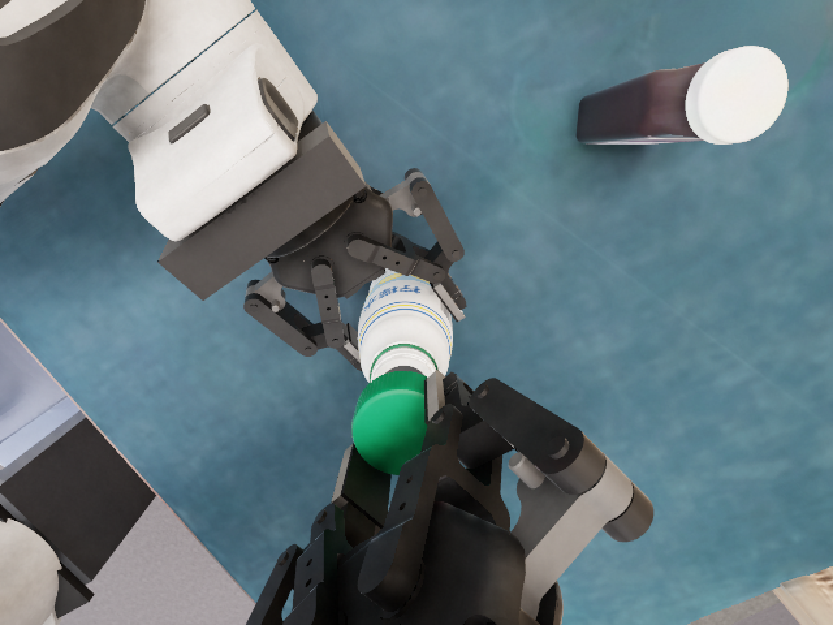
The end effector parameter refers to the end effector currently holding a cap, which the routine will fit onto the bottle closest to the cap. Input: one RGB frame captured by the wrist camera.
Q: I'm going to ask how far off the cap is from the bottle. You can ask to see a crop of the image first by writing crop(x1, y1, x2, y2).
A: crop(280, 300, 470, 490)
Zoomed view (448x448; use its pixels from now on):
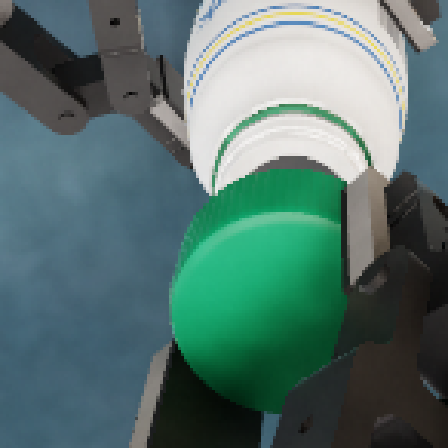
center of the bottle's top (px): (293, 210)
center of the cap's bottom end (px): (291, 269)
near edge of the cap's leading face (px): (293, 166)
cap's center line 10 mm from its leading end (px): (288, 297)
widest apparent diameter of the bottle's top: 156 px
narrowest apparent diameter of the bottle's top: 139 px
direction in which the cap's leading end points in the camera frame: [0.03, -0.30, 0.95]
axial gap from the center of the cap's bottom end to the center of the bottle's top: 0.0377 m
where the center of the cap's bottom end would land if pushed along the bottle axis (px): (293, 183)
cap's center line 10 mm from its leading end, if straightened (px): (290, 297)
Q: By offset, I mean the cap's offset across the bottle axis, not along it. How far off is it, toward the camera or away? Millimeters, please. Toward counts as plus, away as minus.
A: +6.5 mm
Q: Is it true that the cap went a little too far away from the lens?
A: No
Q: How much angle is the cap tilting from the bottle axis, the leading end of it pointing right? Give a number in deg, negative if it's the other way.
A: 2
